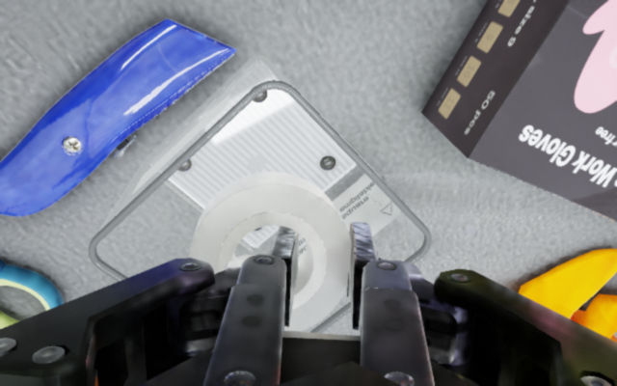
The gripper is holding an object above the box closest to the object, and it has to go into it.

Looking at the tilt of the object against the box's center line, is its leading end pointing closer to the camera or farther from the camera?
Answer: farther
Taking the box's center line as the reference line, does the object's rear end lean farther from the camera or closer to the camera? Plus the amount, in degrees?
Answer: 15.8° closer
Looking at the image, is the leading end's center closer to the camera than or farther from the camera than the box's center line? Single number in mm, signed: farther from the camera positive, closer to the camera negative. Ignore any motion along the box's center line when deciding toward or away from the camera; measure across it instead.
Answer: -8.4
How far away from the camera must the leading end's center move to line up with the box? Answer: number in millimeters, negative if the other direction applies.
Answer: 8.4
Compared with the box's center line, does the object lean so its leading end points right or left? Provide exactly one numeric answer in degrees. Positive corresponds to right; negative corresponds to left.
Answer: 0.7
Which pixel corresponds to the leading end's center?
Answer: (270, 244)
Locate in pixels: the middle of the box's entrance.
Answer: (269, 249)
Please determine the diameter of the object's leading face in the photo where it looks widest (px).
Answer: 150
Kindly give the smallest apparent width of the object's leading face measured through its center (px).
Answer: 140
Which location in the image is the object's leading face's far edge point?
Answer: (279, 311)
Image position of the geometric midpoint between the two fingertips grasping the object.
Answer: (323, 251)
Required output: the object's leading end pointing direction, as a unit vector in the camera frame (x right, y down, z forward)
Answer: [-0.11, -0.25, 0.96]
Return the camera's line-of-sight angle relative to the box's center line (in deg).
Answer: 36.3
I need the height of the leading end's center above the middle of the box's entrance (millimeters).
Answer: 8.4
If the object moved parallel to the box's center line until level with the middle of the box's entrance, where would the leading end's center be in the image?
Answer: (268, 231)
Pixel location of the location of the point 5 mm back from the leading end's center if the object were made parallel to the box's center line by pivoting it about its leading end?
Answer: (271, 252)
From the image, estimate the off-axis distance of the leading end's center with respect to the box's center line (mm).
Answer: 8.4
